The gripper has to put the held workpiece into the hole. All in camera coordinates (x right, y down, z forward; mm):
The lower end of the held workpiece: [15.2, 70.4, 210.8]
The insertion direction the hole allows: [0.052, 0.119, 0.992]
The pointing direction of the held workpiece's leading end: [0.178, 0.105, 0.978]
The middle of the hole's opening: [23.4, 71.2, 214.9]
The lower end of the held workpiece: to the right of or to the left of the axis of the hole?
Left

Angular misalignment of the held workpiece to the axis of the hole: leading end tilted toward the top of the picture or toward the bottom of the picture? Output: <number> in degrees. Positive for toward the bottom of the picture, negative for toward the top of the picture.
-0.7

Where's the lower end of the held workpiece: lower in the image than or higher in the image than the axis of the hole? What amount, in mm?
Higher, 0.3 mm

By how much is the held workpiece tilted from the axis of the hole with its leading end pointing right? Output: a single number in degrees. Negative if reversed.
7.3
